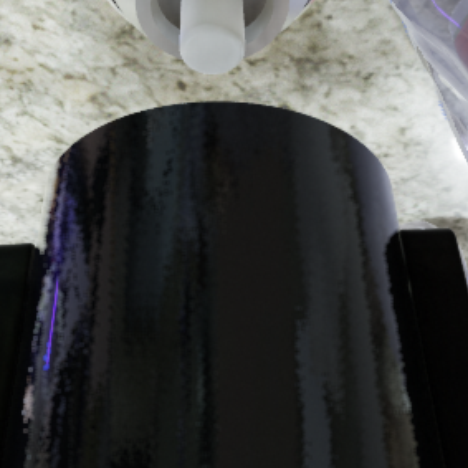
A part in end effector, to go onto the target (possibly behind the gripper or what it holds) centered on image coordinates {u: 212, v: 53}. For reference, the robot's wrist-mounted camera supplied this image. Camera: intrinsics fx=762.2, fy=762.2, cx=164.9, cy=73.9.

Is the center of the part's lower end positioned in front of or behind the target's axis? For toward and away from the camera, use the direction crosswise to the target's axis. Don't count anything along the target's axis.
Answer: Behind
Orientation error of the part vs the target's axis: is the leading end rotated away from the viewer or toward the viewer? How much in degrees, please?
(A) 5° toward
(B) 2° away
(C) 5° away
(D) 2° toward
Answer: A
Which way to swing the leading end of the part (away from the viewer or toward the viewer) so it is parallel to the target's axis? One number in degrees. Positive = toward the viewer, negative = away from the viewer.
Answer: -5
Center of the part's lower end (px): x=216, y=211
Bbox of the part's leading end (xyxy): [45, 100, 391, 291]
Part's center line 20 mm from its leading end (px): x=217, y=339
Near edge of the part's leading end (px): x=214, y=99
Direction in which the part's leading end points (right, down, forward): [0.04, -0.74, 0.67]
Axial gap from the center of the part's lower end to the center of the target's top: 33 mm
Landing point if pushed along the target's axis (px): x=214, y=66
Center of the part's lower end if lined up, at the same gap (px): x=214, y=198
